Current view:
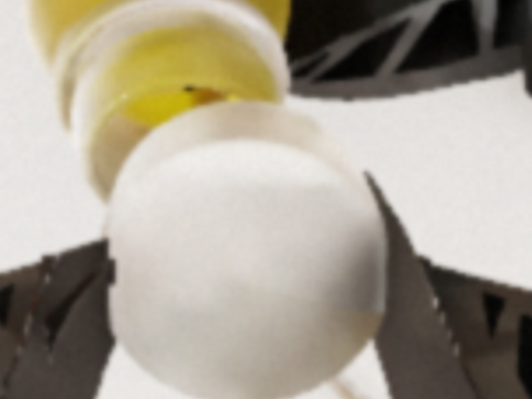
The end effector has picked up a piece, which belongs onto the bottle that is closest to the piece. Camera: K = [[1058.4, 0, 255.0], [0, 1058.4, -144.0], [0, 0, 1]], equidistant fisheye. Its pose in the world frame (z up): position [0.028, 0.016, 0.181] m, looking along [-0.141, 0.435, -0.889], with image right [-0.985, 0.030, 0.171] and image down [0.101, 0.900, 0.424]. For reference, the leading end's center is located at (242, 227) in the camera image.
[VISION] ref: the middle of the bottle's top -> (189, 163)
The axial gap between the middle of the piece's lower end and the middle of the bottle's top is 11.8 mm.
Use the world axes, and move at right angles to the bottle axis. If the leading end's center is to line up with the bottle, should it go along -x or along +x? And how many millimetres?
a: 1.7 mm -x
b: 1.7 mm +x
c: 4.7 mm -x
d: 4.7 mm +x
d

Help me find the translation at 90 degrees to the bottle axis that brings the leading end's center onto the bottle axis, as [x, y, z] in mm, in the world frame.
[4.7, -0.5, 0.0]

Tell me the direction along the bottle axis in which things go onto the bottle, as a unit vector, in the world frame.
[0.00, 0.00, -1.00]

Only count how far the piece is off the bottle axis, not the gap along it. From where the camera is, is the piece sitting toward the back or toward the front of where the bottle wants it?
back

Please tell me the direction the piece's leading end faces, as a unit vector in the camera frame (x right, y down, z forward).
[-0.03, -0.01, 1.00]

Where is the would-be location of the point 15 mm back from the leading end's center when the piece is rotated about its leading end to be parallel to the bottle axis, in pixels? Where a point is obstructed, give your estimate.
(264, 323)

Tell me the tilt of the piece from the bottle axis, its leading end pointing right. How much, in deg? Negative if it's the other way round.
4

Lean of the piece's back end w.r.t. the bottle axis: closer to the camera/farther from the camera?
closer

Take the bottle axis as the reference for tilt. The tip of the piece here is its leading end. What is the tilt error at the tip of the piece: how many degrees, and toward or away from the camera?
26° away from the camera

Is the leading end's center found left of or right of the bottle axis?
right

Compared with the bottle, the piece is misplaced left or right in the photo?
Right

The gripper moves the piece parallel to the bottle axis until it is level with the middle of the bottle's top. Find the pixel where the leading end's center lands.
(226, 161)

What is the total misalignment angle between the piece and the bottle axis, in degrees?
26°
